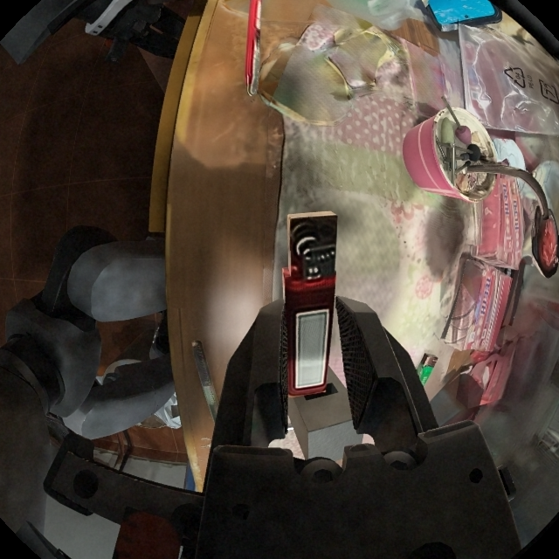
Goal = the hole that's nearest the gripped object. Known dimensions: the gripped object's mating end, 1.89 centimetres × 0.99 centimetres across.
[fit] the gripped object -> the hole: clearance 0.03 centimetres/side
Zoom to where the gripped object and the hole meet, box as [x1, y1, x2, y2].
[180, 230, 420, 470]
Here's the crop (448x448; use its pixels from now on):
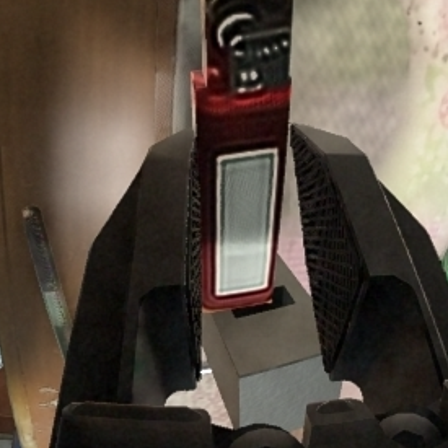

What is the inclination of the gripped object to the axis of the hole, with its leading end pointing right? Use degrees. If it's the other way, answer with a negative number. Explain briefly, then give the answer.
Leading end at [235, 297]
50 mm back along its center line: [236, 145]
If it were straight, that would be at [226, 125]
The difference has a component of 9.8 px right
At about 4.49 px/mm, that's 9.8 / 4.49 = 2.2 mm
Its tail end leans asin(2.2 / 50) = 3° that way, so its leading end points left
=> -3

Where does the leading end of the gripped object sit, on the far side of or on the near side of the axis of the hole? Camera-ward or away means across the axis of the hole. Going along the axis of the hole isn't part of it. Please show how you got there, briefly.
Leading end at [235, 297], hole at [260, 301]
Gap along the axis ≈ 10.9 mm
Pushed straight in, it lands at [236, 325]
Its miss has a component of 23.4 px to the near side
Scale that way ≈ 2.11 px/mm
Offset = 23.4 / 2.11 = 11.1 mm
=> near side

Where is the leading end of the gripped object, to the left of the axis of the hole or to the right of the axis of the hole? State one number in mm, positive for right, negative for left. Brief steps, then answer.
Leading end at [235, 297], hole at [260, 301]
Gap along the axis ≈ 10.9 mm
Pushed straight in, it lands at [236, 325]
Its miss has a component of 24.9 px left
Scale that way ≈ 3.38 px/mm
Offset = 24.9 / 3.38 = 7.4 mm
=> -7.4

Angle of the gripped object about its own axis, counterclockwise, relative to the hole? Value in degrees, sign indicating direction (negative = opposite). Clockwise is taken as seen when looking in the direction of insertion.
-8

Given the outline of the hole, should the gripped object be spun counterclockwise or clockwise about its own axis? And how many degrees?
counterclockwise, 8°

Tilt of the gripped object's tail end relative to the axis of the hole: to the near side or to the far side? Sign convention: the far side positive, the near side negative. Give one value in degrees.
-12

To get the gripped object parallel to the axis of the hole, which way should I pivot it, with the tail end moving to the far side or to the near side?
far side

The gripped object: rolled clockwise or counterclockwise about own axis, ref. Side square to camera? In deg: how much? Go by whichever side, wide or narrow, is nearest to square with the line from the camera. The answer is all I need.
counterclockwise, 10°

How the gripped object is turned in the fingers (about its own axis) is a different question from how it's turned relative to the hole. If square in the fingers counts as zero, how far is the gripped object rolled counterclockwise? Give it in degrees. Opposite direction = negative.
+7

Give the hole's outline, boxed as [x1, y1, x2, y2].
[225, 284, 296, 318]

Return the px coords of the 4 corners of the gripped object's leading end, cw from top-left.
[199, 288], [264, 279], [272, 305], [203, 314]

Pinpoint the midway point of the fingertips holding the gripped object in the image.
[237, 134]

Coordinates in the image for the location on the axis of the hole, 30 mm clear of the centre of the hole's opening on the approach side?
[259, 217]

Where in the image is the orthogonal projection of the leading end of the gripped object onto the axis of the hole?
[260, 273]
